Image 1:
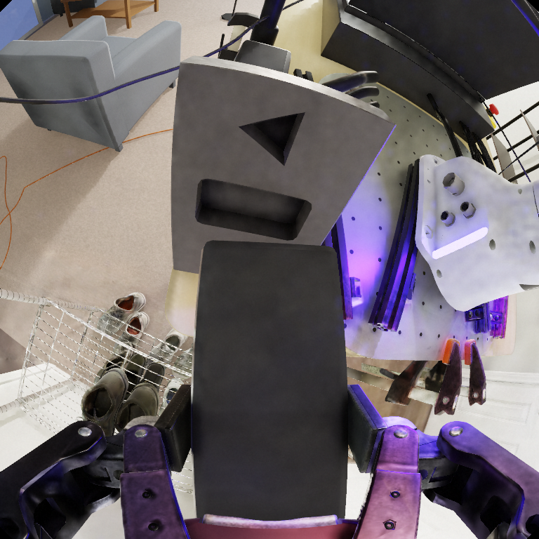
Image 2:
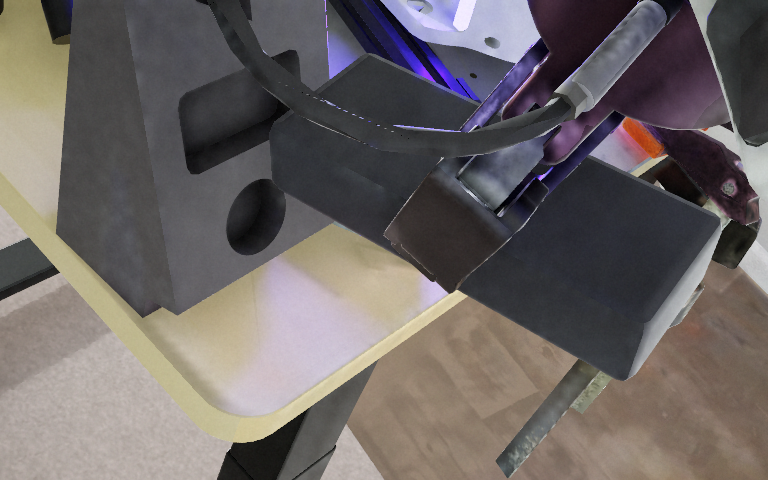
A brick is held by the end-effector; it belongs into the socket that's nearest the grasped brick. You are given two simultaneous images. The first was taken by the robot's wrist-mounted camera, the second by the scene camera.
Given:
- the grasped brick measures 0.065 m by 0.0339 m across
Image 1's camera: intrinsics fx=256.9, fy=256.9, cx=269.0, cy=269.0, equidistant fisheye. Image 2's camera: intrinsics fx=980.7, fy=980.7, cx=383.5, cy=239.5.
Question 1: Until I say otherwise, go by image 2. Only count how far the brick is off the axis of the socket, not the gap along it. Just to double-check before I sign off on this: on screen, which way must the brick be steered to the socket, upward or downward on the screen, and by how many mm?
Downward, 8 mm

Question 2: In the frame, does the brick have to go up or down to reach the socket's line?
It has to go down in the frame.

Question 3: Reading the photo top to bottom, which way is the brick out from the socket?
Toward the top

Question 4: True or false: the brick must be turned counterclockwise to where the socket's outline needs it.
False

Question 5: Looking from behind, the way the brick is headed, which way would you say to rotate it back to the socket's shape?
Clockwise.

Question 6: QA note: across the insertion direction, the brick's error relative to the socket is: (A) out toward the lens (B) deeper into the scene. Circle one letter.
B

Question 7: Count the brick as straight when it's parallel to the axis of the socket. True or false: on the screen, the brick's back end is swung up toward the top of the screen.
False

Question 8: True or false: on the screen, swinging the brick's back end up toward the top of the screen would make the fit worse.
False

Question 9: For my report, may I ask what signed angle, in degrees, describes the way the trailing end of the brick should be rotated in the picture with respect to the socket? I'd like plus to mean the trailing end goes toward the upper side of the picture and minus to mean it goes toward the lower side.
+7°

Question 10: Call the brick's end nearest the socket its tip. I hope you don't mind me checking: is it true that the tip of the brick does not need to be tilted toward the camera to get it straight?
Yes

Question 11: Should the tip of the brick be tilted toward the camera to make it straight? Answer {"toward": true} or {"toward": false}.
{"toward": false}
